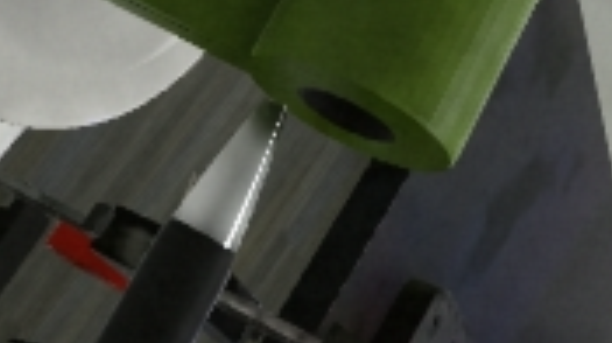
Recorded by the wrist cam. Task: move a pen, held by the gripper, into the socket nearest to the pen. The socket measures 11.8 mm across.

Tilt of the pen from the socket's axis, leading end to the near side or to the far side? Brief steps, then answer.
If it were straight, the pen would be seen about 76° from end-on
It's seen about 80° from end-on
Its tail end leans 80 - 76 = 4° to the far side, so its leading end points to the near side
Answer: near side
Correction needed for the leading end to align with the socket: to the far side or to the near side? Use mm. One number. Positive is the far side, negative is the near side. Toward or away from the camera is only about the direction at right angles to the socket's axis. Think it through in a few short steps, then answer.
Leading end at (275, 104), socket at (345, 115)
Gap along the axis ≈ 1.7 mm
Pushed straight in, it lands at (281, 93)
Its miss has a component of 11.0 px to the far side
Scale that way ≈ 2.08 px/mm
Offset = 11.0 / 2.08 = 5.3 mm
Answer: -5.3
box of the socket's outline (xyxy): [302, 89, 389, 140]
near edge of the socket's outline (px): (353, 104)
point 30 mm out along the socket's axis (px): (227, 334)
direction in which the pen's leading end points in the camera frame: [0.50, -0.86, 0.13]
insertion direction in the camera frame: [0.50, -0.84, 0.20]
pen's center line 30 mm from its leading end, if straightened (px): (159, 313)
